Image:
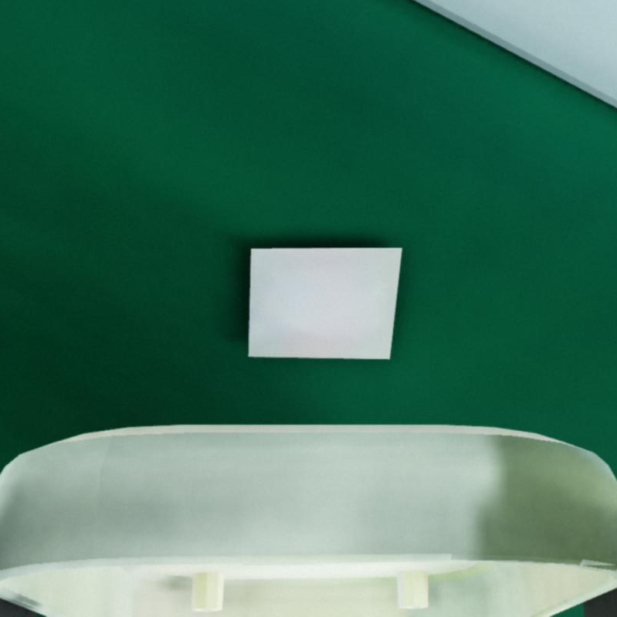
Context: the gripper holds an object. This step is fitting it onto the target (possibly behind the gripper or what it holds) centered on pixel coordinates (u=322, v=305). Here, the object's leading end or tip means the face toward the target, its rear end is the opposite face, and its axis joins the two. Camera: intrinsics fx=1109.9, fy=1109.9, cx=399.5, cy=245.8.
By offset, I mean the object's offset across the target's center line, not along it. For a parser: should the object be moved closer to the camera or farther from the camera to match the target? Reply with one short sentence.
It should be moved farther from the camera.
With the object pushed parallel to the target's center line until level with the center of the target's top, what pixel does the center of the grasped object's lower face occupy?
[319, 268]
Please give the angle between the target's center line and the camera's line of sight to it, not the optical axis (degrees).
41°
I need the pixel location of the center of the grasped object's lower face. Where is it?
[311, 519]
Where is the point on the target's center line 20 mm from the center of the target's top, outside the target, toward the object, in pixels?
[319, 399]
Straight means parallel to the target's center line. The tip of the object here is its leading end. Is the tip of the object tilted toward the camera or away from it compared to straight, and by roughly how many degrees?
Toward the camera, 29°
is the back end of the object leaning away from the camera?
yes
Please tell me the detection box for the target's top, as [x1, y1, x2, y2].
[245, 246, 401, 360]
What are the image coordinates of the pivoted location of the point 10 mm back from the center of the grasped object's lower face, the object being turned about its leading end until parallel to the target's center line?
[309, 593]
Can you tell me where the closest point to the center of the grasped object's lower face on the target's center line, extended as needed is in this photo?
[315, 558]
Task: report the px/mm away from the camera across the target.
4.9
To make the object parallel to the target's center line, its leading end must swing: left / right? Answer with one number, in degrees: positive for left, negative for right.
-1
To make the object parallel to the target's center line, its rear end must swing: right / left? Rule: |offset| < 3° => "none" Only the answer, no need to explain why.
none
